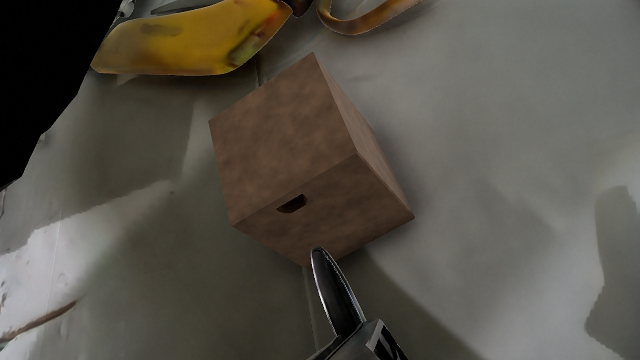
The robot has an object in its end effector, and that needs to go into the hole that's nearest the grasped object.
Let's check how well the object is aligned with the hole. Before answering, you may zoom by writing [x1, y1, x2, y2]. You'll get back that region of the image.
[150, 60, 450, 360]
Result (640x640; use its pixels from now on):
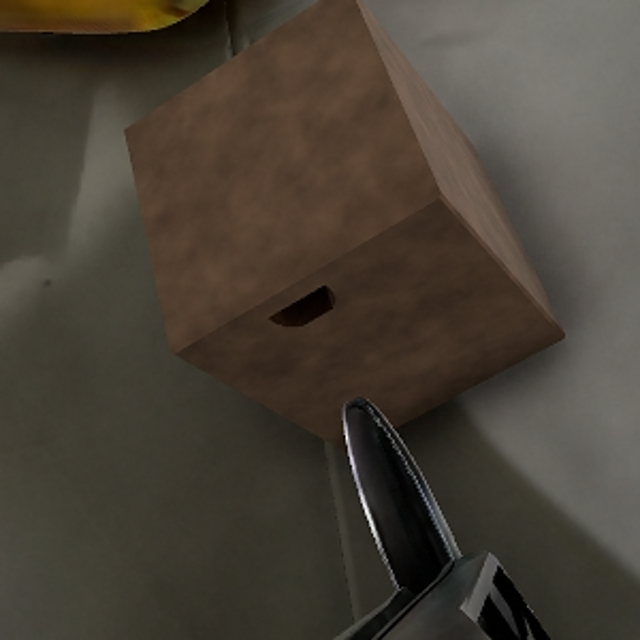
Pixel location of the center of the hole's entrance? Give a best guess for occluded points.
(306, 309)
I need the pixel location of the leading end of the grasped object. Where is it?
(357, 400)
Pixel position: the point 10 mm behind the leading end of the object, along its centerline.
(395, 486)
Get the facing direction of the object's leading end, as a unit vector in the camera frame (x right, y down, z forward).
[-0.39, -0.85, 0.34]
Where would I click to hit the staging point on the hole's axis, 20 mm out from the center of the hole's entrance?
(350, 448)
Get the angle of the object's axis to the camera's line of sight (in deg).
77
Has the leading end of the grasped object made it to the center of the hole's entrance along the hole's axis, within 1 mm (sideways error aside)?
No
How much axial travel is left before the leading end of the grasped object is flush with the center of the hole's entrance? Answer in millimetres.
19.2 mm
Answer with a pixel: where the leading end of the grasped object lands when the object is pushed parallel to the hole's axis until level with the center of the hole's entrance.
(313, 264)
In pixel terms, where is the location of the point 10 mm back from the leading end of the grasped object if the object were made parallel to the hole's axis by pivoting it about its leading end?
(384, 483)
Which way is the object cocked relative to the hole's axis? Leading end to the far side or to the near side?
Near side
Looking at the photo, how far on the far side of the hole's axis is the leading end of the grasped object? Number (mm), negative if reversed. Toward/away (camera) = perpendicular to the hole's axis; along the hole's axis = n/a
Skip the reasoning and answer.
-8.8
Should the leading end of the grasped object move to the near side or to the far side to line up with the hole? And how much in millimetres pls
8.8 mm to the far side
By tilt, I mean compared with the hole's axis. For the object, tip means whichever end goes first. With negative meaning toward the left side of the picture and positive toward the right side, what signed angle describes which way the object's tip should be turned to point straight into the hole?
+5°
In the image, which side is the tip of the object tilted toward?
Left
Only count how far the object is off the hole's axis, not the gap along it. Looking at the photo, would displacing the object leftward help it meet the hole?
Yes
